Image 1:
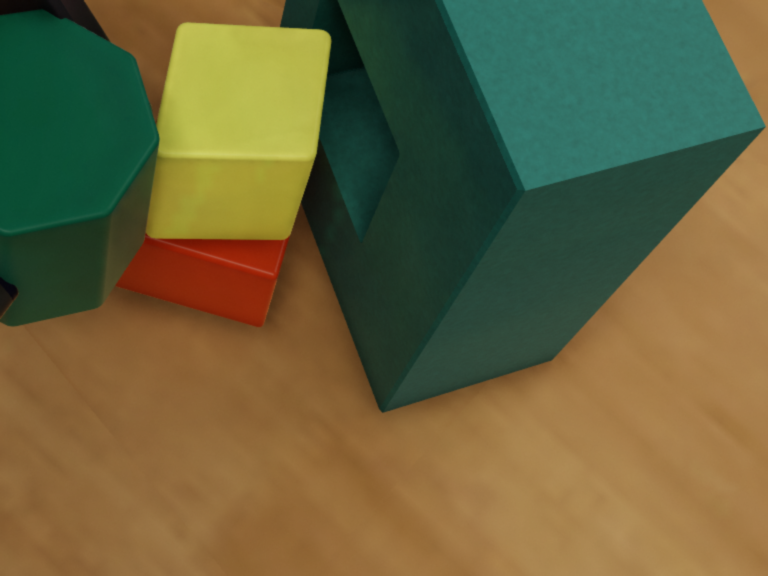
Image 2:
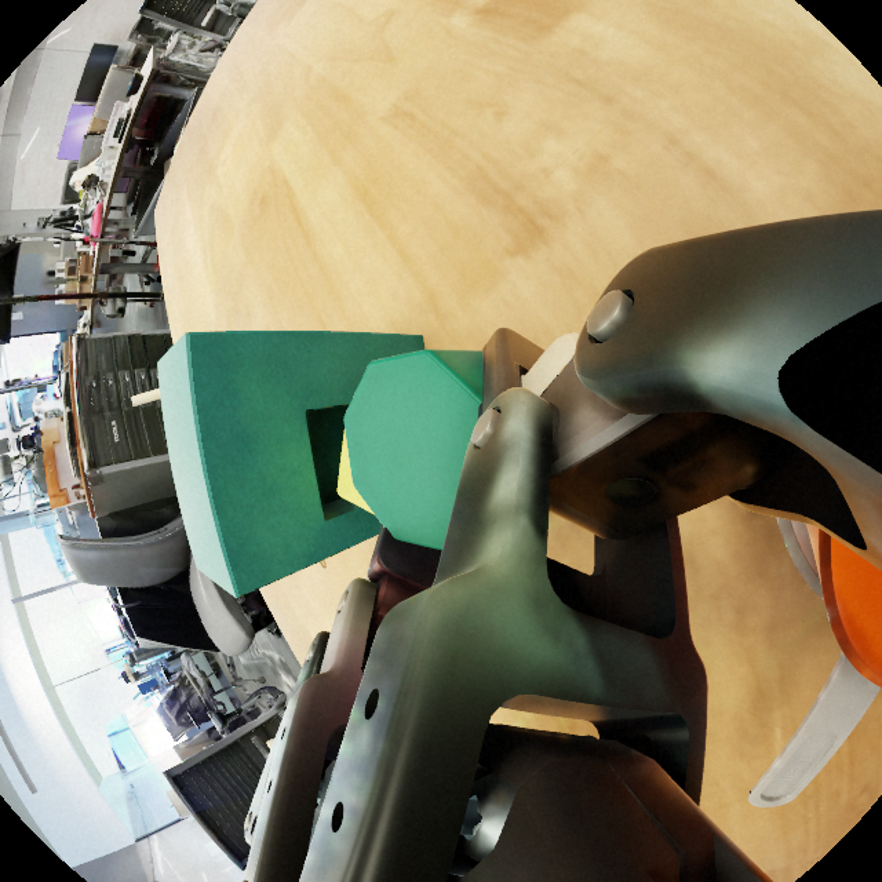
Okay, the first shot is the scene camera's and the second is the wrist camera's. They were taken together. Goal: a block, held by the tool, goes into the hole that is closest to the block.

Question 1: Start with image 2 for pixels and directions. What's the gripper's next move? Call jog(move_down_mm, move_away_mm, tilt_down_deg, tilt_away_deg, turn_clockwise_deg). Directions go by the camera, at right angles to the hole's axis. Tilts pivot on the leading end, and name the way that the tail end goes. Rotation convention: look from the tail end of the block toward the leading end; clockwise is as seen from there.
jog(4.6, 20.4, -2, 2, 0)
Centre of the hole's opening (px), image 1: (344, 115)
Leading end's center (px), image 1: (140, 153)
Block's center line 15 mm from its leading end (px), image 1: (51, 169)
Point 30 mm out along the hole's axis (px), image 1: (194, 150)
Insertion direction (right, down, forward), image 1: [0.92, -0.26, 0.30]
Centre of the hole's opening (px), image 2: (356, 455)
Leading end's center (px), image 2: (404, 438)
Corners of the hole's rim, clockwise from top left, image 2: (304, 409), (385, 398), (400, 492), (324, 521)
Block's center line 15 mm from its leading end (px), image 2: (451, 437)
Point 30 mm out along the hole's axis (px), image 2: (418, 454)
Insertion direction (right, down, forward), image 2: [-0.79, 0.04, 0.61]
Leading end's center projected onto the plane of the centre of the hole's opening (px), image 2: (310, 444)
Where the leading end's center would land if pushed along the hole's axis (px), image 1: (377, 98)
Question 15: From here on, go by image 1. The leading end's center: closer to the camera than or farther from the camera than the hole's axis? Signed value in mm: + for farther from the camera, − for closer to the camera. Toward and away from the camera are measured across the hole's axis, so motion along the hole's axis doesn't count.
-20.8
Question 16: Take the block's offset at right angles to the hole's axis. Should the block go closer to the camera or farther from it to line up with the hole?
Farther
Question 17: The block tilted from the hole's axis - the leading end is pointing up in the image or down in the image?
Down
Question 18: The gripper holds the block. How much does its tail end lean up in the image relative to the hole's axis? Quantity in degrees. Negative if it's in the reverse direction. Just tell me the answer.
+3
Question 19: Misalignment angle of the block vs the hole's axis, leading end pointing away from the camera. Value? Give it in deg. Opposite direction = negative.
+1
